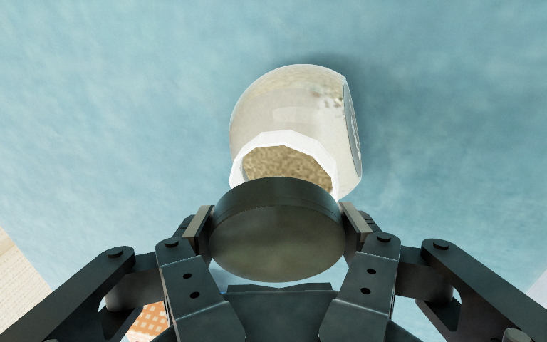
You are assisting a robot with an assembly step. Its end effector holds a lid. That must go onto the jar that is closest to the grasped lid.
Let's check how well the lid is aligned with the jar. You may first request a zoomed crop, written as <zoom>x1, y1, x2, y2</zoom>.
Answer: <zoom>140, 80, 390, 330</zoom>
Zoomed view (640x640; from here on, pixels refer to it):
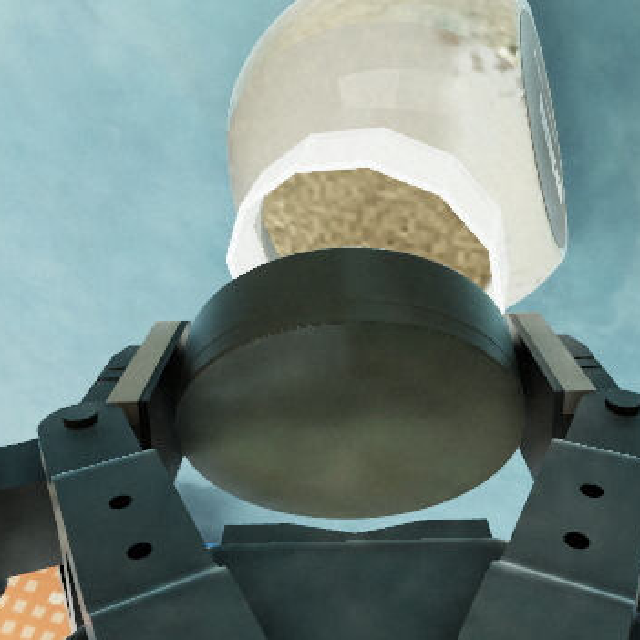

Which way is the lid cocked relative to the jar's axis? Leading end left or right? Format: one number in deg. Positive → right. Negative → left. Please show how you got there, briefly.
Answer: Leading end at (348, 363)
10 mm back along its center line: (349, 404)
If it were straight, that would be at (336, 399)
The difference has a component of 14.4 px right
At about 5.23 px/mm, that's 14.4 / 5.23 = 2.8 mm
Its back end leans asin(2.8 / 10) = 16° that way, so its leading end points left
So: -16

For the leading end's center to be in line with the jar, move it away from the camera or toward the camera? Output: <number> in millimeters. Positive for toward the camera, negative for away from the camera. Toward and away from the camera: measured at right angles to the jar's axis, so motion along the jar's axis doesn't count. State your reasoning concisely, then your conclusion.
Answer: Leading end at (348, 363), jar at (360, 284)
Gap along the axis ≈ 11.3 mm
Pushed straight on, it lands at (361, 326)
Its miss has a component of 38.8 px away from the camera
Scale that way ≈ 3.55 px/mm
Offset = 38.8 / 3.55 = 10.9 mm
So: 10.9

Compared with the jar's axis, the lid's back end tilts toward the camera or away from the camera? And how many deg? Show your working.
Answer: Leading end at (348, 363)
10 mm back along its center line: (349, 404)
If it were straight, that would be at (336, 399)
The difference has a component of 2.2 px away from the camera
At about 3.47 px/mm, that's 2.2 / 3.47 = 0.6 mm
Its back end leans asin(0.6 / 10) = 3° that way, so its leading end points toward the camera
So: 3° away
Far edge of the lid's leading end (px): (315, 448)
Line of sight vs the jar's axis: 40°
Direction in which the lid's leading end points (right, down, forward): [-0.01, -0.67, 0.74]
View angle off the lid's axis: 52°
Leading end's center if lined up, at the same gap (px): (347, 320)
